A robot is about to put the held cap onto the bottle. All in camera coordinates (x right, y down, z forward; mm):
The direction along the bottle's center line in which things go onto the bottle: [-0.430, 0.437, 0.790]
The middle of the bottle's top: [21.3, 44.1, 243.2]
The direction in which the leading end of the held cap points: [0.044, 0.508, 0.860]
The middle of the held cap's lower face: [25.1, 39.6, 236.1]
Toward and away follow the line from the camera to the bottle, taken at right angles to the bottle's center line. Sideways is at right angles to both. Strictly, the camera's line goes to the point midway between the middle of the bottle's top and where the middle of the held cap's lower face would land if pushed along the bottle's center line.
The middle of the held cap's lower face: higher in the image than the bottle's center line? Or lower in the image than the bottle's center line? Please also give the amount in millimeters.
higher, 0.6 mm

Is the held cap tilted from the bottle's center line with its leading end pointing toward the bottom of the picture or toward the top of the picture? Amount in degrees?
down, 16.4°

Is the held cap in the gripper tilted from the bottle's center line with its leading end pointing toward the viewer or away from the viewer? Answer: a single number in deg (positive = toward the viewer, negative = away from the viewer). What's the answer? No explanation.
-23.0
